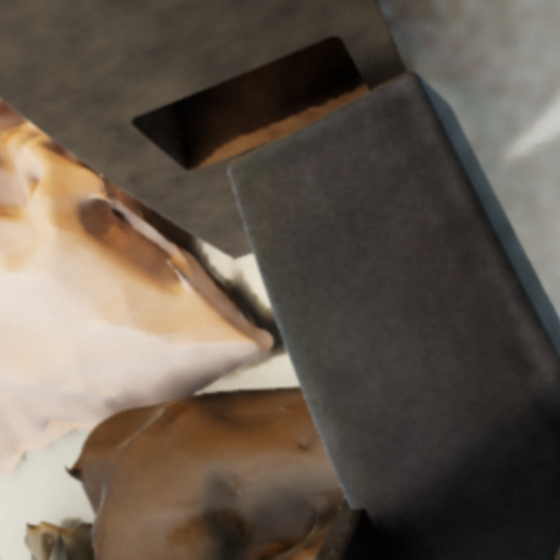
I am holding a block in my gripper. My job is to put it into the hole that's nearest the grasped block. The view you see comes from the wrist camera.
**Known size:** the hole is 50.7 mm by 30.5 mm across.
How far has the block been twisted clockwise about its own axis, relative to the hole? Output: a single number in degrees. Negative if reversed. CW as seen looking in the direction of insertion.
-11
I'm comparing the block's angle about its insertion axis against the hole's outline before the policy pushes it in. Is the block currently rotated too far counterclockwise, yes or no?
Yes.
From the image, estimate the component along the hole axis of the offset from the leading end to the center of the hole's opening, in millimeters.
7
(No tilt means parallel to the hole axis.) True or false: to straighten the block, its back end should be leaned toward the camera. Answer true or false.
true
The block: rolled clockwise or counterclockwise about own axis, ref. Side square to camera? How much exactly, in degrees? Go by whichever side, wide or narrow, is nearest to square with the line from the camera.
17 degrees counterclockwise
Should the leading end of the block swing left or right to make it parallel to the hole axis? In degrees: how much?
1 degree right
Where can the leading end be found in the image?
[339, 131]
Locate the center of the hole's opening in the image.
[256, 110]
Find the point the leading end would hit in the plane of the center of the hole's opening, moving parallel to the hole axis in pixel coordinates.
[330, 107]
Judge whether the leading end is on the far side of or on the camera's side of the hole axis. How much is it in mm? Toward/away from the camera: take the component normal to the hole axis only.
8 mm to the far side
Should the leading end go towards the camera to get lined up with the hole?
Yes
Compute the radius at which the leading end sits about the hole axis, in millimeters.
19
